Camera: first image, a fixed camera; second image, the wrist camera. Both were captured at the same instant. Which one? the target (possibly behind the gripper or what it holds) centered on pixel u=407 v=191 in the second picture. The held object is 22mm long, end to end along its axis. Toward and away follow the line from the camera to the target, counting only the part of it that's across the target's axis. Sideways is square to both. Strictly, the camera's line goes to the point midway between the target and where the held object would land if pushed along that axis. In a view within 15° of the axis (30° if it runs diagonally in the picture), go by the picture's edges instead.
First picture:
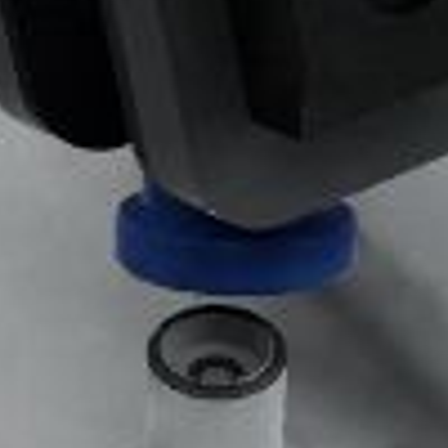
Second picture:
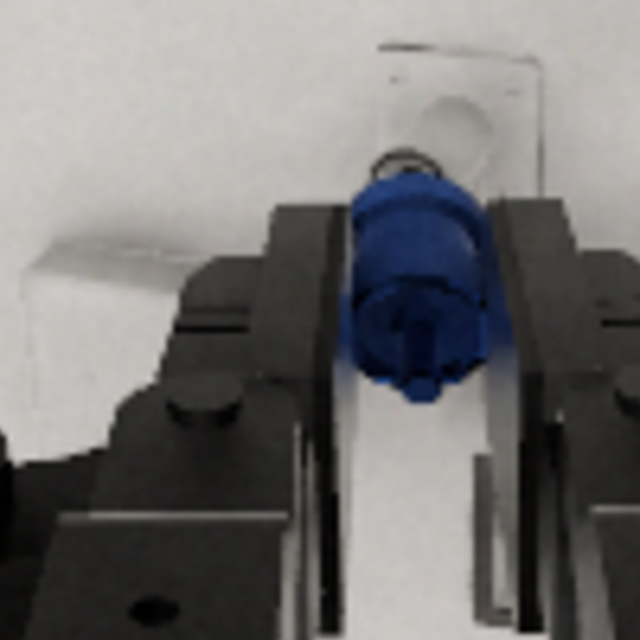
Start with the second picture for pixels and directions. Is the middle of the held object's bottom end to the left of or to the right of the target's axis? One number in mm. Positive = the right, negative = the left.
3.0
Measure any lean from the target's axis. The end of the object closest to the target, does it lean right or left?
It leans left.
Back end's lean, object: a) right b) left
a
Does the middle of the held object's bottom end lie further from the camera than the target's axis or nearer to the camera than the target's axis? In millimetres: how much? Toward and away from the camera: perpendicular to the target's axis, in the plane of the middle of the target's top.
0.8 mm further
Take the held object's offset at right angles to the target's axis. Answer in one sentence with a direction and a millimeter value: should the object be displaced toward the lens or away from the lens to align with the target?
It should be displaced 0.8 mm toward the lens.
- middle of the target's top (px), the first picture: [217, 346]
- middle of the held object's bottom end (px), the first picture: [235, 263]
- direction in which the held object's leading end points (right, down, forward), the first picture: [-0.05, 0.96, 0.28]
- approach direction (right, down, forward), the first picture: [-0.10, 0.77, 0.63]
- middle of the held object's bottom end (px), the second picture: [413, 233]
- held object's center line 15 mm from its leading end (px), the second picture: [416, 335]
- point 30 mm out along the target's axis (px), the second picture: [286, 331]
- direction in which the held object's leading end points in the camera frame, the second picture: [-0.01, -0.48, 0.88]
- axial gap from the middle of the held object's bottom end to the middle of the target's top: 4.1 mm
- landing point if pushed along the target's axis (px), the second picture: [427, 216]
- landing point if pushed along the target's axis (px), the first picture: [233, 315]
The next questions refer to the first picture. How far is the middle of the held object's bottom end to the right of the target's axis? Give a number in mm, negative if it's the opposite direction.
0.9
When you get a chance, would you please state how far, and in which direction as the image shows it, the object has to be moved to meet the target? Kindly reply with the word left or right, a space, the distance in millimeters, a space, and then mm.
left 0.9 mm
